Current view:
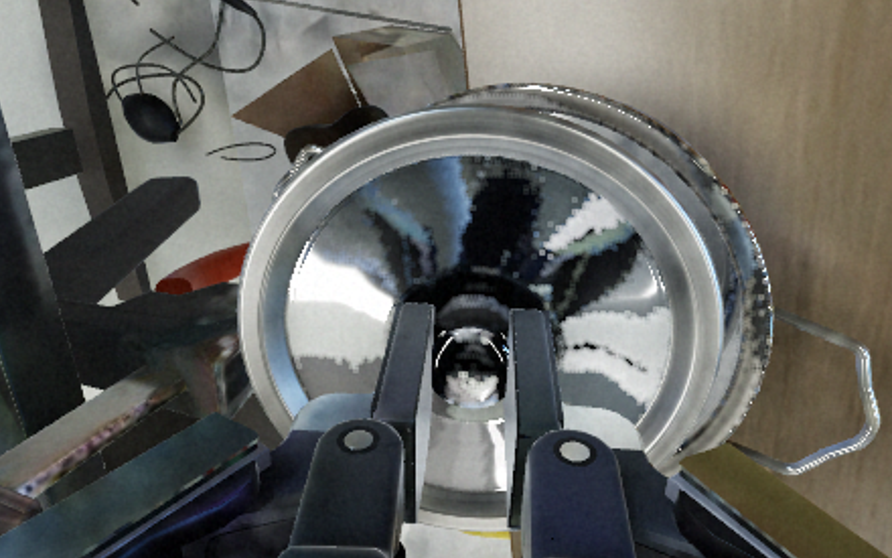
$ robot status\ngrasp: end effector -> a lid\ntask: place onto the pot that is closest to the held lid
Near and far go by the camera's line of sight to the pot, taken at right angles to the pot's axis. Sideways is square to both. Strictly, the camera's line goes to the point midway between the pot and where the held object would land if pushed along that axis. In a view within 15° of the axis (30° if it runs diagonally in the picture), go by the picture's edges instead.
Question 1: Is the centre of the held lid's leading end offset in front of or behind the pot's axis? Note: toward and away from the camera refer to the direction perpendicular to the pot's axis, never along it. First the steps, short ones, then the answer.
Leading end at [473, 340], pot at [525, 313]
Gap along the axis ≈ 15.1 mm
Pushed straight on, it lands at [498, 310]
Its miss has a component of 14.2 px away from the viewer
Scale that way ≈ 3.77 px/mm
Offset = 14.2 / 3.77 = 3.8 mm
Final answer: behind
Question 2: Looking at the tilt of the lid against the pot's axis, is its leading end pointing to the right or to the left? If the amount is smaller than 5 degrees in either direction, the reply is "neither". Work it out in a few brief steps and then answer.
Leading end at [473, 340]
10 mm back along its center line: [471, 366]
If it were straight, that would be at [455, 364]
The difference has a component of 14.5 px to the right
At about 5.14 px/mm, that's 14.5 / 5.14 = 2.8 mm
Its tail end leans asin(2.8 / 10) = 16° that way, so its leading end points to the left
Final answer: left
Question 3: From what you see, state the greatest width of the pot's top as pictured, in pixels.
461 px
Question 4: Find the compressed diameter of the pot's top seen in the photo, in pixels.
392 px
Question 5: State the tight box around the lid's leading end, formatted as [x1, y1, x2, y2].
[275, 142, 682, 497]
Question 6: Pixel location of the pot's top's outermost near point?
[669, 129]
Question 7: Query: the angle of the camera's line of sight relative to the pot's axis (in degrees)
32 degrees
